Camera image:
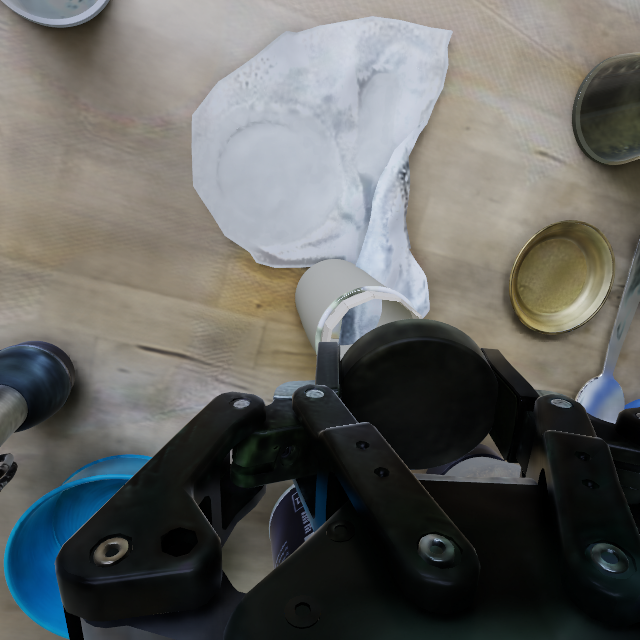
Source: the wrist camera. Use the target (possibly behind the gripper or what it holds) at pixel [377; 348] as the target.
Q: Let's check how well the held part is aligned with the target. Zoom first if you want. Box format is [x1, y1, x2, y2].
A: [230, 210, 540, 520]
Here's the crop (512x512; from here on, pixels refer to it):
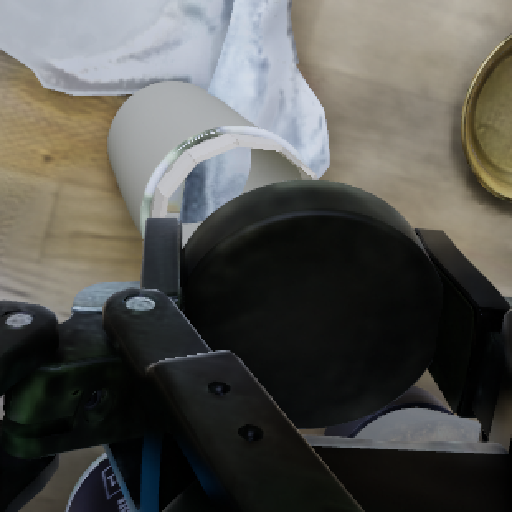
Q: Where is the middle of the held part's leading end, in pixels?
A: (298, 290)
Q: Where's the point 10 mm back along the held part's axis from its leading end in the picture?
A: (306, 319)
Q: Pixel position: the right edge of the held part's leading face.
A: (424, 294)
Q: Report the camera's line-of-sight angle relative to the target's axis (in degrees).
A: 25
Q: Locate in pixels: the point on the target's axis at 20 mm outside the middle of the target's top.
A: (269, 255)
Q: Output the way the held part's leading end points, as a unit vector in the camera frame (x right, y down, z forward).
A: [0.02, -0.44, 0.90]
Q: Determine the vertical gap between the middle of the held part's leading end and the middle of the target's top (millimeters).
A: 39.3
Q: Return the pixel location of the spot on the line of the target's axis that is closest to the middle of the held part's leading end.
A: (300, 288)
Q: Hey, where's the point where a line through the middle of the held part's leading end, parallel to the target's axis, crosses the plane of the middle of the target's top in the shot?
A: (242, 229)
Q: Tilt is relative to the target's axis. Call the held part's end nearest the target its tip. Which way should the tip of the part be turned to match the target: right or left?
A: Left
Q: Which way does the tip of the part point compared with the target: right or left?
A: Right
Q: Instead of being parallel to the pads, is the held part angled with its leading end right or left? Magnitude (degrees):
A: 0°
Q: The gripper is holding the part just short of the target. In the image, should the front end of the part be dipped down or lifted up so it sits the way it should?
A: down
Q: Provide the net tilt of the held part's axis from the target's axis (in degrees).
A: 16
